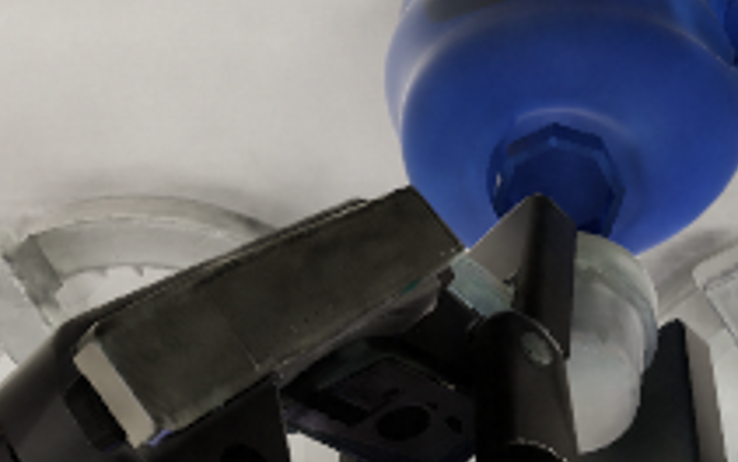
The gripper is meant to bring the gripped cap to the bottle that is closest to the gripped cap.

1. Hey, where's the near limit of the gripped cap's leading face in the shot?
(571, 228)
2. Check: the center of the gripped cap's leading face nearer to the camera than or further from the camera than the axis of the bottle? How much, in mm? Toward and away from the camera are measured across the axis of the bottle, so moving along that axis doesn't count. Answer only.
Further, 12 mm
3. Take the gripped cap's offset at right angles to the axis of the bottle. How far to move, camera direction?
12 mm toward the camera.
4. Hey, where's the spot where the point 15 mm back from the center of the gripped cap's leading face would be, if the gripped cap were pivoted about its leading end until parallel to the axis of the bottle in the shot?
(571, 350)
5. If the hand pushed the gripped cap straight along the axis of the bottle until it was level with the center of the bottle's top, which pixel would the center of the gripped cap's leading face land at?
(571, 271)
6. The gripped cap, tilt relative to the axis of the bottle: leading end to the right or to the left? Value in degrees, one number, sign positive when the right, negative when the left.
1
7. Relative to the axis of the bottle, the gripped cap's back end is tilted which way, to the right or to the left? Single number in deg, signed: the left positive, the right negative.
1
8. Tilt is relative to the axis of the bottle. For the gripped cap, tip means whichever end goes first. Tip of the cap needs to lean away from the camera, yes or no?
Yes
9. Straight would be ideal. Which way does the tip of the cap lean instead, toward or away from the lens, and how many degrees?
Toward the lens, 7°
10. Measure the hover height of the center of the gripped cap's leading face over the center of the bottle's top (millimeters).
11 mm
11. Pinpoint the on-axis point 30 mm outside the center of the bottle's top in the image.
(556, 285)
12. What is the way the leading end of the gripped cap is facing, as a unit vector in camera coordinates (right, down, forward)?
[0.10, -0.50, 0.86]
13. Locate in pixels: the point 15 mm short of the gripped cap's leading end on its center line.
(569, 362)
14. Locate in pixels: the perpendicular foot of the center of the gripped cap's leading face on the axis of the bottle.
(557, 227)
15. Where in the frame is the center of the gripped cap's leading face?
(571, 302)
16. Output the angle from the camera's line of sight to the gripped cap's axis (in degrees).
33°
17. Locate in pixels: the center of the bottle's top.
(558, 199)
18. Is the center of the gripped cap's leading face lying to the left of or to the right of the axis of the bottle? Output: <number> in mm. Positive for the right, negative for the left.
2
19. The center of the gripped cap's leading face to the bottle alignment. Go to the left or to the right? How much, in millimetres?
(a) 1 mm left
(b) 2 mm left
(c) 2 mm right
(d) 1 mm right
b
